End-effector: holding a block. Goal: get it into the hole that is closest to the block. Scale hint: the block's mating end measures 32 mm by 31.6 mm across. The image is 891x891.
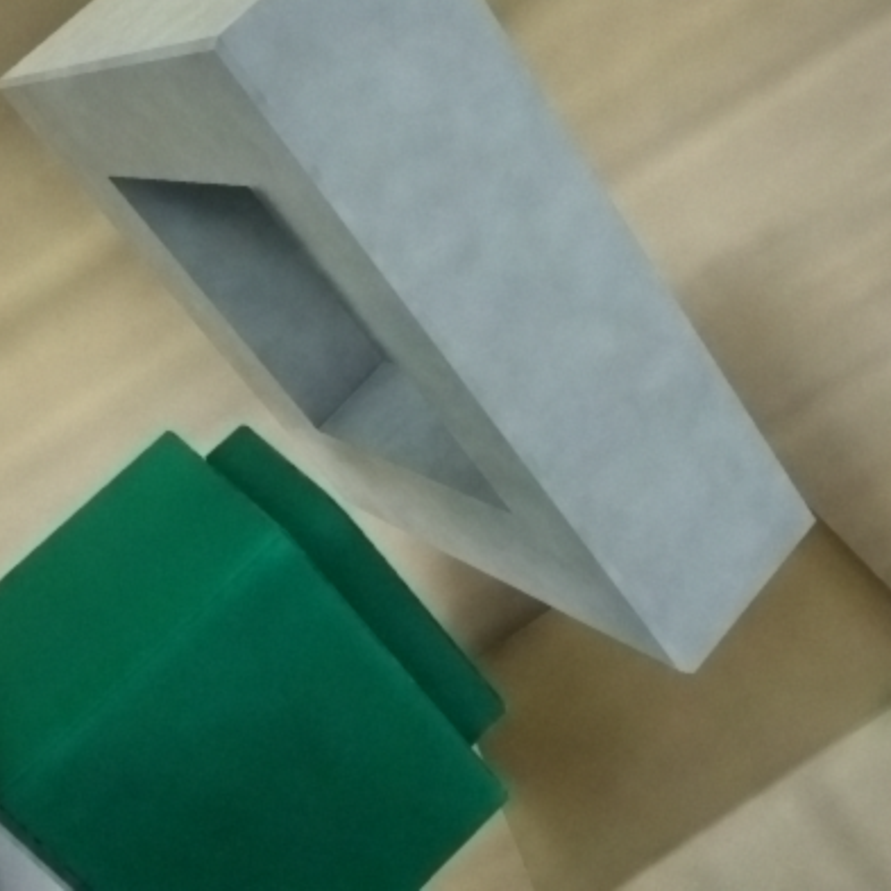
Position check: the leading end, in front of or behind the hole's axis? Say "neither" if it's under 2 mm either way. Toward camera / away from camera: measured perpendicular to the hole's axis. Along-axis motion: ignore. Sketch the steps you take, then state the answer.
Leading end at (369, 558), hole at (294, 332)
Gap along the axis ≈ 9.3 mm
Pushed straight in, it lands at (438, 483)
Its miss has a component of 8.2 px away from the viewer
Scale that way ≈ 2.69 px/mm
Offset = 8.2 / 2.69 = 3.0 mm
Answer: behind
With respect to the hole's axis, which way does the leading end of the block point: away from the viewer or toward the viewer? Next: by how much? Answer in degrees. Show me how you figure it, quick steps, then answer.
If it were straight, the block would be seen about 81° from end-on
It's seen about 86° from end-on
Its tail end leans 86 - 81 = 5° away from the viewer, so its leading end points toward the viewer
Answer: toward, 5°
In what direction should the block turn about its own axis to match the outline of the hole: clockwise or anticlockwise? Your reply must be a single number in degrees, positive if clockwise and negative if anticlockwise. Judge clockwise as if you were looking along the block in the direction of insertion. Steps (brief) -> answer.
Across its leading end, its midline runs from (280, 451) to (451, 656)
Matched to the hole, that would run from (281, 453) to (449, 654)
So it's rolled about 2° anticlockwise
Answer: 2
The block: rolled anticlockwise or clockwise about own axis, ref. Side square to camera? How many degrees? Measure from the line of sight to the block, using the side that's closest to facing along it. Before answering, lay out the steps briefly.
Across its leading end, its midline runs from (280, 451) to (451, 656)
Square to the camera, that would run from (268, 446) to (474, 674)
So it's rolled about 30° clockwise
Answer: clockwise, 30°
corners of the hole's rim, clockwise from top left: (106, 176), (258, 184), (513, 514), (319, 432)
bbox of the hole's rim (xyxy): [106, 176, 513, 514]
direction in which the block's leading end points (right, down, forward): [0.74, -0.65, 0.16]
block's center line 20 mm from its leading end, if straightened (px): (209, 732)
